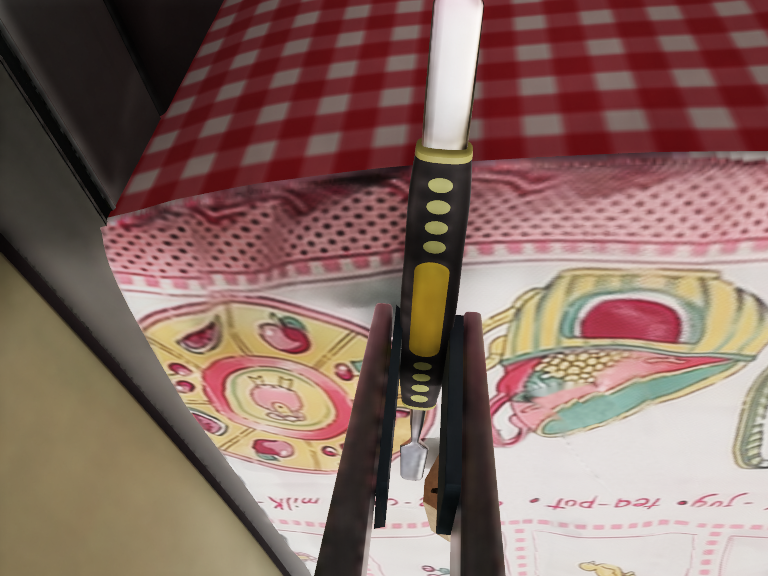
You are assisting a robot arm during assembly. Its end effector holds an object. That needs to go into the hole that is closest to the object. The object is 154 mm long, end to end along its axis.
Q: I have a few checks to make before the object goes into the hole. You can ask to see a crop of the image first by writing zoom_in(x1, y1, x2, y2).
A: zoom_in(350, 420, 470, 540)
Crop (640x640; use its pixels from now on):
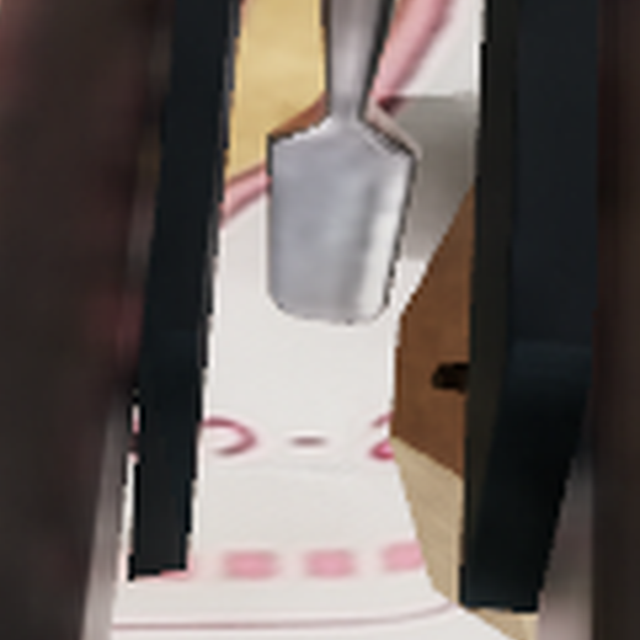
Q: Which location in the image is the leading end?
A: (325, 321)
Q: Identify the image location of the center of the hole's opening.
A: (498, 378)
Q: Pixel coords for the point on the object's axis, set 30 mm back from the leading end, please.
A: (351, 61)
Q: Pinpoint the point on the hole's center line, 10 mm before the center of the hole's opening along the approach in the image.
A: (481, 302)
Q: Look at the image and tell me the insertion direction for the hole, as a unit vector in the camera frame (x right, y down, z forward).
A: [0.17, 0.69, 0.71]
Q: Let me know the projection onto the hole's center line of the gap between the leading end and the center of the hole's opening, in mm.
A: 11.6 mm
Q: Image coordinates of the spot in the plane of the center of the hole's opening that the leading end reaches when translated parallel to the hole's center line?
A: (352, 409)
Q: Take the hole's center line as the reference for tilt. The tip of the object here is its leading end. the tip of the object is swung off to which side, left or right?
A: left
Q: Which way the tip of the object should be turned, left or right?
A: It should be turned to the right.
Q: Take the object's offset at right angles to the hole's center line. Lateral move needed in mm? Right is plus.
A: 9.3 mm
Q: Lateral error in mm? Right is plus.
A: -9.3 mm
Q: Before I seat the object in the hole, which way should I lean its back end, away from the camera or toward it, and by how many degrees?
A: Away from the camera, by 3 degrees.
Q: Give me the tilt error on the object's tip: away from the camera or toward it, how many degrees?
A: Away from the camera, 3°
